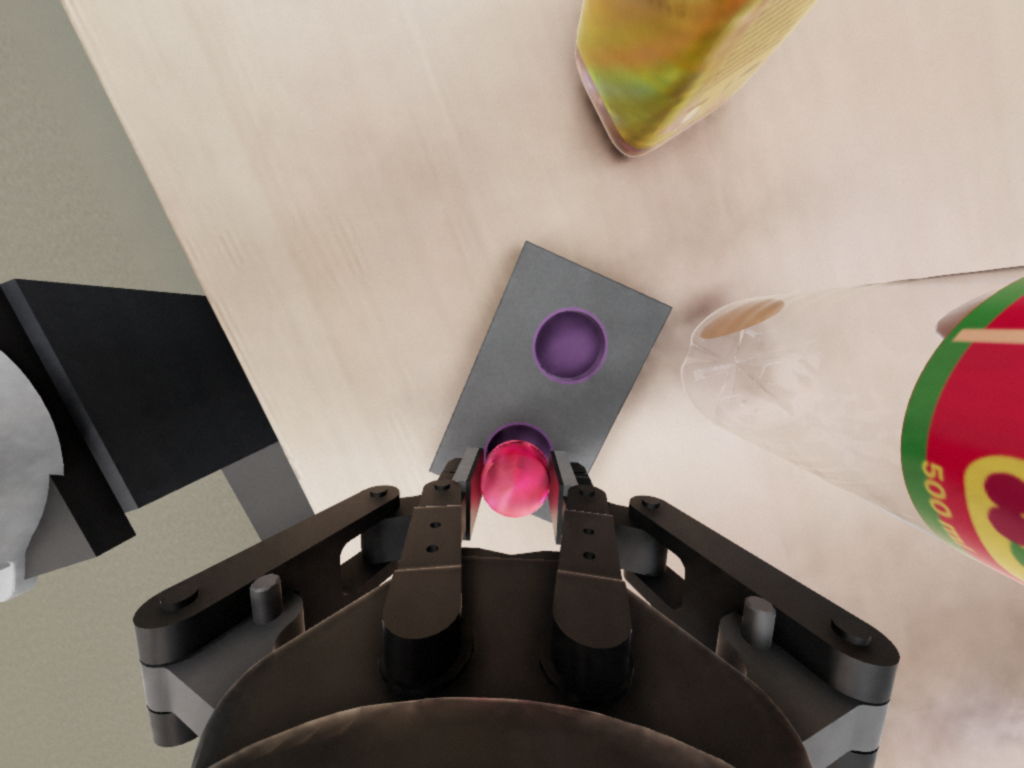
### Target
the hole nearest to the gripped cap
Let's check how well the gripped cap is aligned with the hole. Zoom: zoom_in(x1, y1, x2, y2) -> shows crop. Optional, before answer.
zoom_in(440, 380, 590, 530)
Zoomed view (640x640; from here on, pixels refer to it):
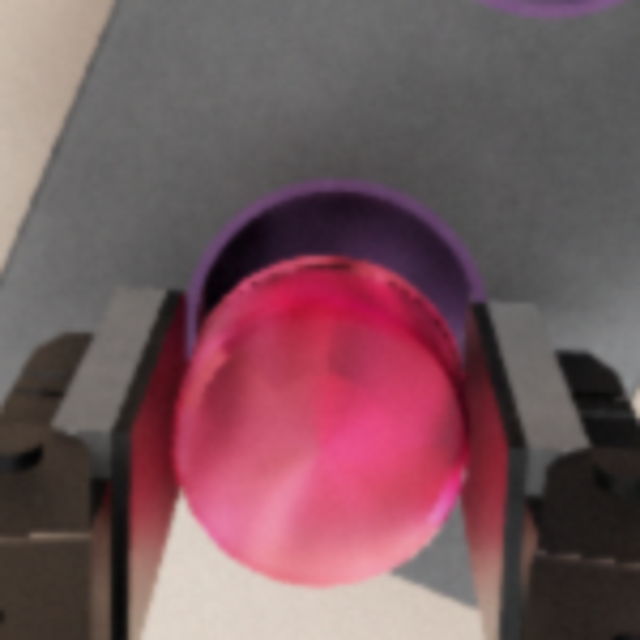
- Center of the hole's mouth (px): (335, 328)
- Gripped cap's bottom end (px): (324, 391)
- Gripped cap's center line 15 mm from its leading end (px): (320, 445)
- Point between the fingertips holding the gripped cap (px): (322, 410)
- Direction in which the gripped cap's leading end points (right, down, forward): [0.04, -0.11, 0.99]
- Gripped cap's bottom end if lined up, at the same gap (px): (334, 375)
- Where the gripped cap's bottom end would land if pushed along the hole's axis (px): (326, 343)
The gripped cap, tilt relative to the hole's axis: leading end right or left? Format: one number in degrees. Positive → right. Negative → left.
0.8
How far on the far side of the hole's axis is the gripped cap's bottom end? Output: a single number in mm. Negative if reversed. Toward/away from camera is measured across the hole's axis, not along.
2.0
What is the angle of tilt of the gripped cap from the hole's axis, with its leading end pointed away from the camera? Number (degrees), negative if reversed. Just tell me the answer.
3.5
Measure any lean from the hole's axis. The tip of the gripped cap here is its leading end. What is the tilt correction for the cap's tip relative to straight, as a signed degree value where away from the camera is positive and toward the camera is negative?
-3.5°
